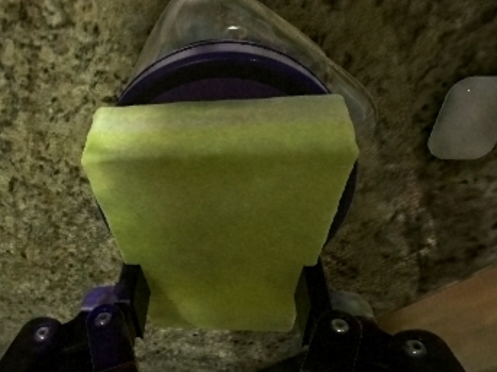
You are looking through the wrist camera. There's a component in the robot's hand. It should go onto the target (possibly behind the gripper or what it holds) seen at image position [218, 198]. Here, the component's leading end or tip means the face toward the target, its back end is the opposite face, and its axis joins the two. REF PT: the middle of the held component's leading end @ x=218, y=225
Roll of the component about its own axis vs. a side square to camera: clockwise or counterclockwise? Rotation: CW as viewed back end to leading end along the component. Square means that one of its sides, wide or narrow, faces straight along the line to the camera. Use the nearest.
Counterclockwise

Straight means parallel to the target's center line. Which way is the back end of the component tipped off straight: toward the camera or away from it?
The back end is tipped away from the camera.

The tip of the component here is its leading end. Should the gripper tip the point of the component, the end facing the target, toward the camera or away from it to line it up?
Away from it

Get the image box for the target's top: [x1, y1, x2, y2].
[93, 56, 356, 291]

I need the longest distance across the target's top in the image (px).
263 px

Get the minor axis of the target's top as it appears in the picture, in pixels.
234 px

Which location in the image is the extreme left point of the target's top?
x=93, y=194

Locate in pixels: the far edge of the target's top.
x=213, y=291

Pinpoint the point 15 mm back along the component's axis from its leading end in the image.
x=217, y=257

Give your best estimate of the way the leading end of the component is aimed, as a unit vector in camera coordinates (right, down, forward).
[0.08, -0.83, 0.55]

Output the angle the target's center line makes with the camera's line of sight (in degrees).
29 degrees

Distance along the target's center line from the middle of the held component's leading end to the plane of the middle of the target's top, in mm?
19.9 mm

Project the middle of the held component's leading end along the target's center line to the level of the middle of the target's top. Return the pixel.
x=219, y=200

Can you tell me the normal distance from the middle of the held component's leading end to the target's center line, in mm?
1.5 mm
